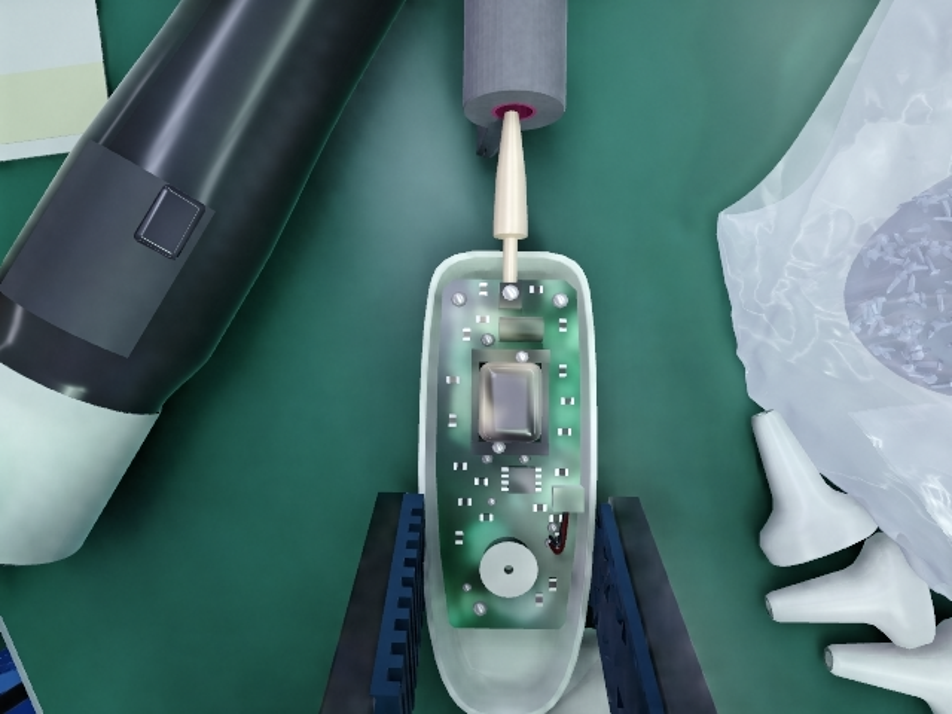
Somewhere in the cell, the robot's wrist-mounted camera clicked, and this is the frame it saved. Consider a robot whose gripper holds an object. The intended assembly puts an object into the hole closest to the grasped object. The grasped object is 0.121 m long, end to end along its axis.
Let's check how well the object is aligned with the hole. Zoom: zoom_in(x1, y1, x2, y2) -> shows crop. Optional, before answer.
zoom_in(420, 60, 620, 260)
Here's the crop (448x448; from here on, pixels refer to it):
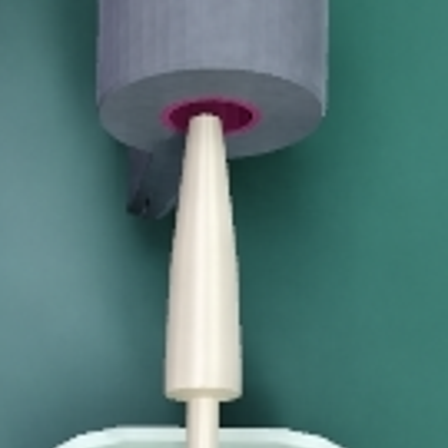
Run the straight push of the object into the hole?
No. Move the object 0.5 mm right and 2.3 mm away from the camera. Then slide it straight in.
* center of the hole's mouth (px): [210, 117]
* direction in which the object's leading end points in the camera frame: [0.01, -1.00, 0.02]
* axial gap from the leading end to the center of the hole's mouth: 1.3 mm
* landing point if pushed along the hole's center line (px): [205, 106]
